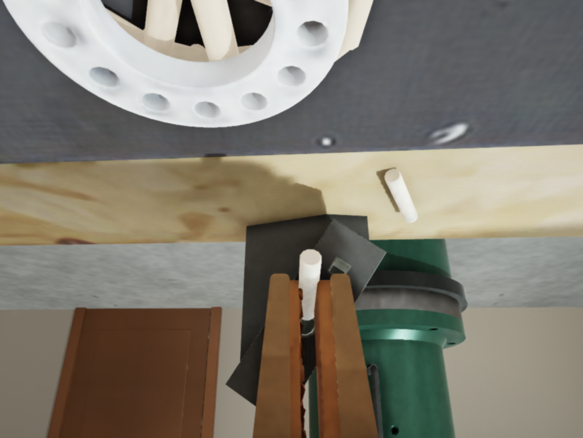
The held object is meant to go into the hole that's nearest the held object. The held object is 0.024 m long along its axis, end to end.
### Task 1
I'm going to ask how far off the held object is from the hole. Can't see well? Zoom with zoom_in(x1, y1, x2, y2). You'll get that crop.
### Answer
zoom_in(200, 220, 350, 370)
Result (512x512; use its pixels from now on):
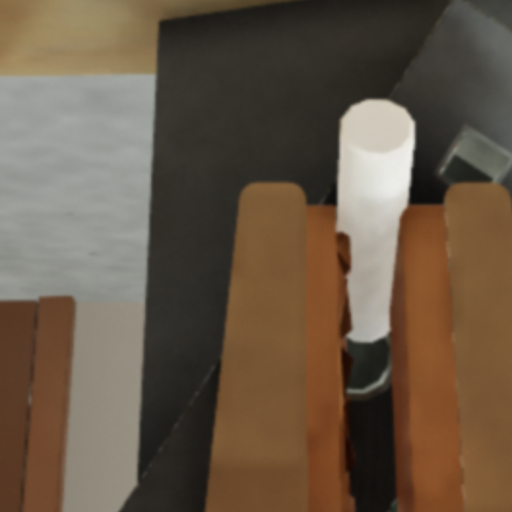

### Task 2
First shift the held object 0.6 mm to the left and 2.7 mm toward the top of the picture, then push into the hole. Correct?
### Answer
Not yet. That move goes the wrong way. Tilt the held object's rear end 28° toward the bottom of the picture, pivoting on its leading end. Move the held object 0.6 mm to the left and 2.7 mm toward the bottom of the picture. Then slide it straight in.
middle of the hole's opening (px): (356, 353)
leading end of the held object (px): (363, 315)
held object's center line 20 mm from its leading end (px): (375, 159)
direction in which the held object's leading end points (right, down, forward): [-0.01, 0.66, 0.75]

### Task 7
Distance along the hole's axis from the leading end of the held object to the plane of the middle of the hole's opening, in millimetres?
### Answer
Can't tell exactly from nearly end-on: probably 0 to 12 mm. A side view would settle it.
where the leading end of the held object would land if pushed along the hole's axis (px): (362, 318)
